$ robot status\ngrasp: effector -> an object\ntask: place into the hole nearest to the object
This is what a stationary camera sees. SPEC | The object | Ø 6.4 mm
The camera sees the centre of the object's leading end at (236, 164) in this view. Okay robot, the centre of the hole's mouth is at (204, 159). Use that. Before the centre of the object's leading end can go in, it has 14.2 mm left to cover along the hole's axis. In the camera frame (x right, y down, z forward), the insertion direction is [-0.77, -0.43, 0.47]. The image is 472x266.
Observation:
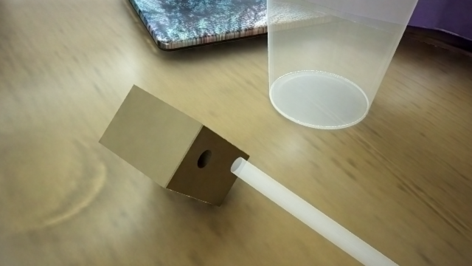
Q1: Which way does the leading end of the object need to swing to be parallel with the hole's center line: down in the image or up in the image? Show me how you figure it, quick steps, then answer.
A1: Leading end at (236, 164)
50 mm back along its center line: (354, 246)
If it were straight, that would be at (358, 238)
The difference has a component of 9.2 px down in the image
At about 3.16 px/mm, that's 9.2 / 3.16 = 2.9 mm
Its rear end leans asin(2.9 / 50) = 3° that way, so its leading end points up in the image
Answer: down
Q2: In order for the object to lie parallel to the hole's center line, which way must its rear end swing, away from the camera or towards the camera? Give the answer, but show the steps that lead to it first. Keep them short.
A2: If it were straight, the object would be seen about 64° from end-on
It's seen about 67° from end-on
Its rear end leans 67 - 64 = 3° away from the camera, so its leading end points towards the camera
Answer: towards
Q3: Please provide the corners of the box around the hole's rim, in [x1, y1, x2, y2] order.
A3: [197, 149, 211, 168]
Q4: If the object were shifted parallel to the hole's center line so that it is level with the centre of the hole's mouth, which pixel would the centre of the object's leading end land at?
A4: (207, 147)
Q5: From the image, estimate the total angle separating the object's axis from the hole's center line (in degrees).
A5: 4 degrees
